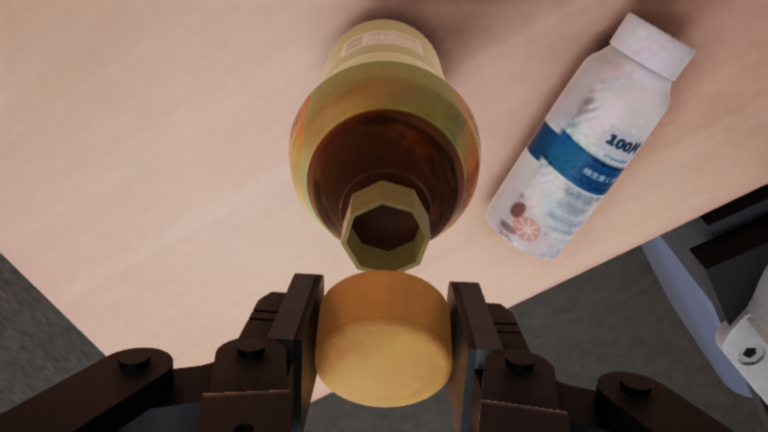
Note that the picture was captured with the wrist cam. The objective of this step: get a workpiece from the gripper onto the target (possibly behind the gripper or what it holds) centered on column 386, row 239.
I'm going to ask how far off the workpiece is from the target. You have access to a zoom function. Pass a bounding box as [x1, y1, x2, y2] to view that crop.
[250, 132, 550, 432]
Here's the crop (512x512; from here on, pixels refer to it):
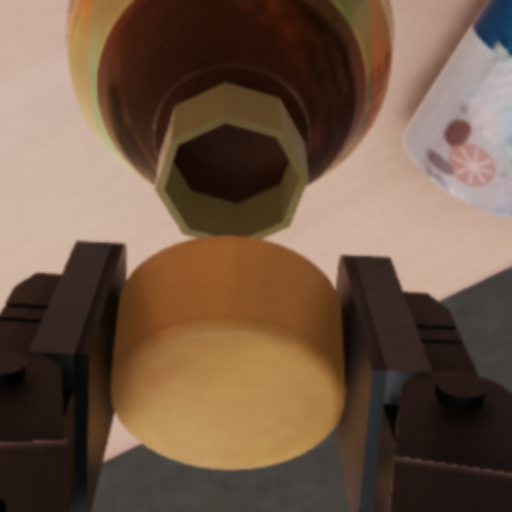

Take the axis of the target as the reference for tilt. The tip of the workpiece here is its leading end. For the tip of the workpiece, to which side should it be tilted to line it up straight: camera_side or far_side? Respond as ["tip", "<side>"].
["tip", "far_side"]
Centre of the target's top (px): (232, 184)
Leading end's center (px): (229, 309)
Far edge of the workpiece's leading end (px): (229, 379)
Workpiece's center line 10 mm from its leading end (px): (227, 367)
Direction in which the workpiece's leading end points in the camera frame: [0.02, -0.64, 0.76]
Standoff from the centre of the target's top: 35.3 mm
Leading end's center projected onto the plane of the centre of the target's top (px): (230, 184)
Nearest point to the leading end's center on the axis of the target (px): (231, 309)
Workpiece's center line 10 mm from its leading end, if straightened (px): (229, 355)
